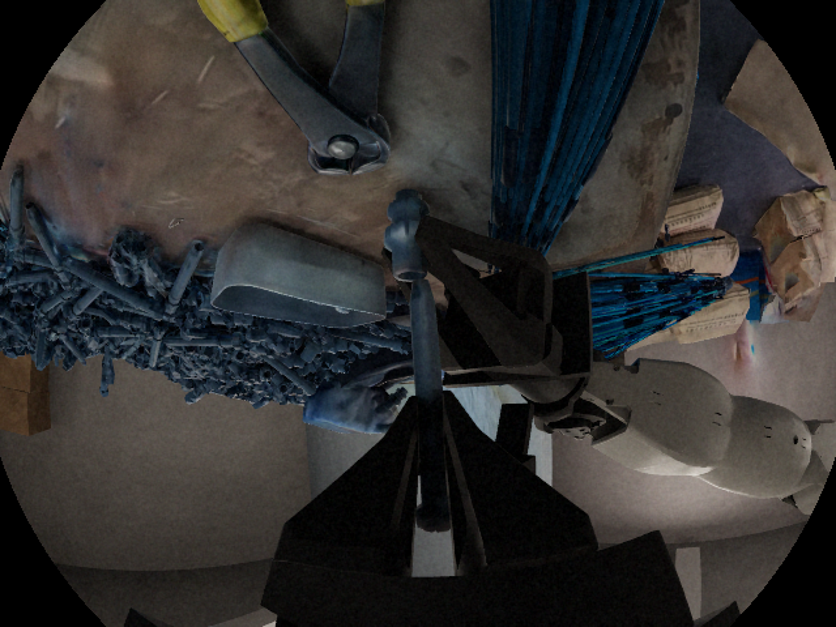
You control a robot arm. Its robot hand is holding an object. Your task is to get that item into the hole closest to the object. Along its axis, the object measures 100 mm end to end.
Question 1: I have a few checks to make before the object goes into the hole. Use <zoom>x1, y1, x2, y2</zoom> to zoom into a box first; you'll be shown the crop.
<zoom>340, 230, 490, 380</zoom>
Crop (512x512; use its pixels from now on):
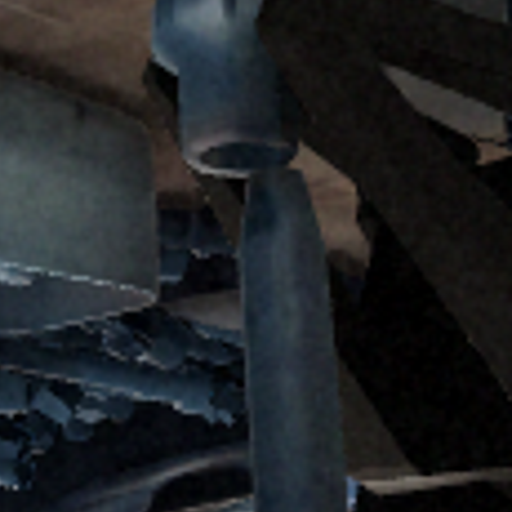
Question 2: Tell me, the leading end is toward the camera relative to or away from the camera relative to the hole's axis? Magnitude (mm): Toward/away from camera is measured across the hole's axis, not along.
6 mm toward
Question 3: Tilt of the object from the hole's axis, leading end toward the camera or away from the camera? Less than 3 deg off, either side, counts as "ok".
ok
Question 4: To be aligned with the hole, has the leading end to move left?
yes
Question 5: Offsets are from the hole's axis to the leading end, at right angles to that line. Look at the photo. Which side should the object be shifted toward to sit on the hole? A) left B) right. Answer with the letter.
A
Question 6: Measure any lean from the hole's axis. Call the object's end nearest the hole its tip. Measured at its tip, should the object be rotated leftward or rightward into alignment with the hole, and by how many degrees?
Rightward, 2°
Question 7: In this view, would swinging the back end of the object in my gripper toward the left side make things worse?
No
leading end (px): [275, 176]
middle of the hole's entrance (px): [240, 157]
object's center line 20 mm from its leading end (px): [288, 338]
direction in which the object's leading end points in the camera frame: [-0.07, -0.97, 0.25]
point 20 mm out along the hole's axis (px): [247, 310]
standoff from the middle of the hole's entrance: 5 mm
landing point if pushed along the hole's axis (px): [273, 138]
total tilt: 2 deg
